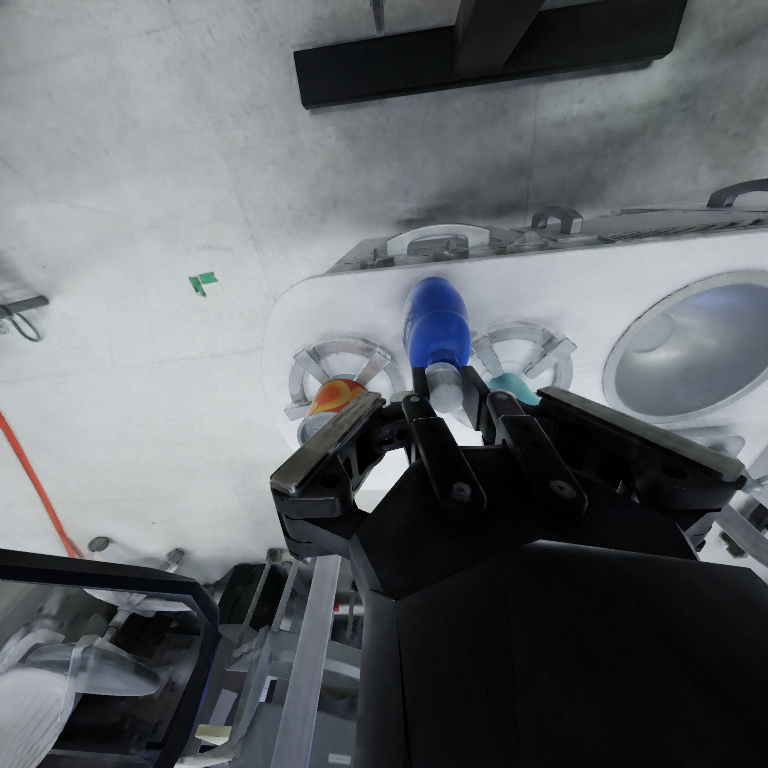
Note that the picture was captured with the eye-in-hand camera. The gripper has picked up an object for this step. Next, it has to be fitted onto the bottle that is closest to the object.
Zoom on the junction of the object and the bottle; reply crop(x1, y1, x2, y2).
crop(390, 320, 490, 420)
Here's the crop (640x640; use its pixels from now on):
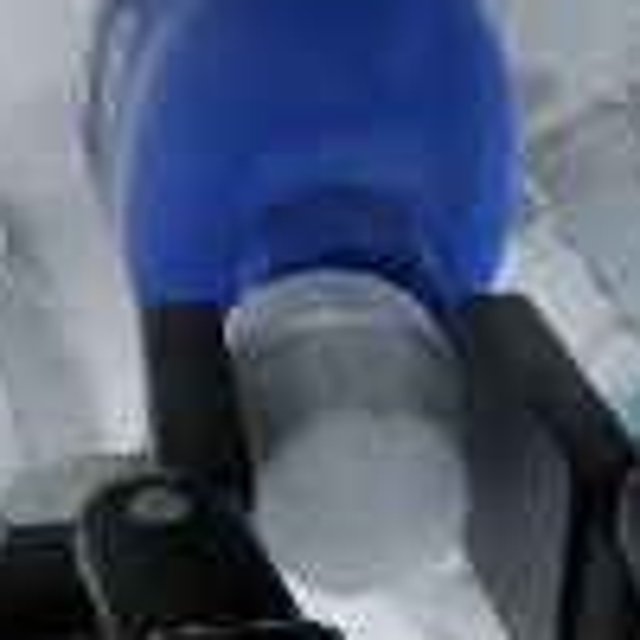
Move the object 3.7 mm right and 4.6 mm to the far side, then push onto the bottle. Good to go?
No. That move goes the wrong way. Swing the object's rear end 3° left and 5° to the far side, pivoting on its leading end. Shift the object 3.7 mm right and 4.6 mm to the near side. Then push it straight on.
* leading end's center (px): (320, 386)
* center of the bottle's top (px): (345, 322)
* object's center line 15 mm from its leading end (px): (344, 458)
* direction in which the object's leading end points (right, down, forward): [0.03, -0.44, 0.90]
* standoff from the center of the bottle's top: 3.0 mm
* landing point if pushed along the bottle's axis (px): (316, 370)
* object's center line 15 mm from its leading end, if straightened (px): (338, 473)
